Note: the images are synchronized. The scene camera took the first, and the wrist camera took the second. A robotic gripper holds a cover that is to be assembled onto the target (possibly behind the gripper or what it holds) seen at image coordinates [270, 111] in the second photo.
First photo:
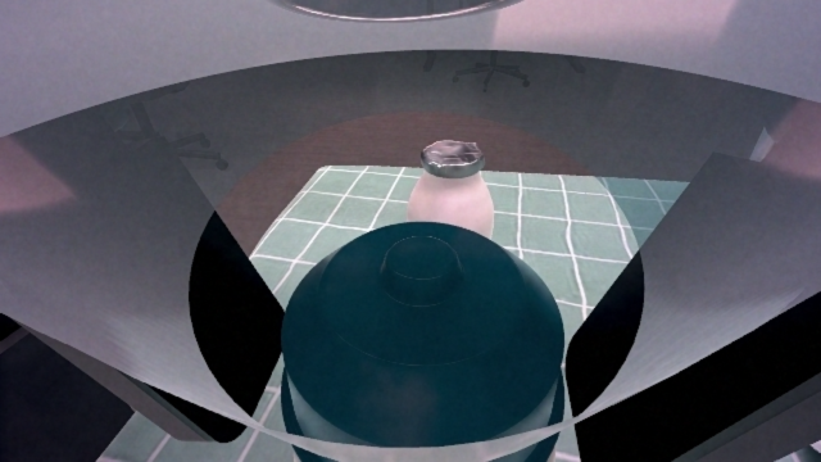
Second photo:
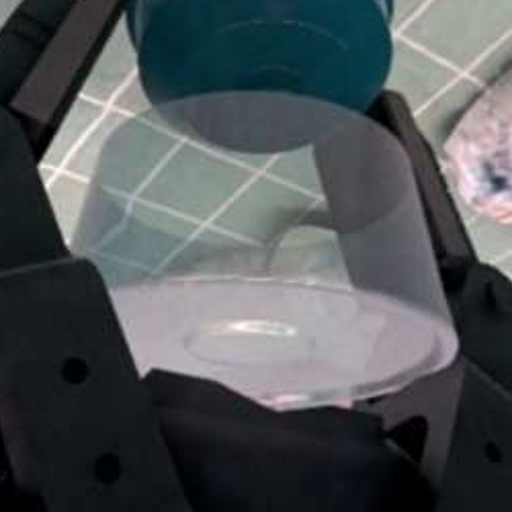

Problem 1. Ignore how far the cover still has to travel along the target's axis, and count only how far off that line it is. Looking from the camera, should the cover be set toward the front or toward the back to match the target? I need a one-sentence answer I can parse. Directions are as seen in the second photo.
It should be set toward the front.

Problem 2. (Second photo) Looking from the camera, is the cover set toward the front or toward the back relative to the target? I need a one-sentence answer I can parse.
It is set toward the back.

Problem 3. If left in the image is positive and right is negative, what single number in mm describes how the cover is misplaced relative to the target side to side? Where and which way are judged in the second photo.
+3 mm

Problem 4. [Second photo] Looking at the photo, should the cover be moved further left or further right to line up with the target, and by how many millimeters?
Further right, 3 mm

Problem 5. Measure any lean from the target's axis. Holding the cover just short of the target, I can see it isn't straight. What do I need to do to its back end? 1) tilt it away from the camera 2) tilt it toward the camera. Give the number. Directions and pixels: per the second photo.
2

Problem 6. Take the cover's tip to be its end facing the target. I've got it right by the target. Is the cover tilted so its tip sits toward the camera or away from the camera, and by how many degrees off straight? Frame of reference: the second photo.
Tip toward the camera, 11°

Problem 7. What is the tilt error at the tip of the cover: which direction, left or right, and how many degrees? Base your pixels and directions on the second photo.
Right, 6°

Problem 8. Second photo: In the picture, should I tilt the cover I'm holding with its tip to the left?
Yes

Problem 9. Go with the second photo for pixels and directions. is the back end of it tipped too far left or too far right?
left
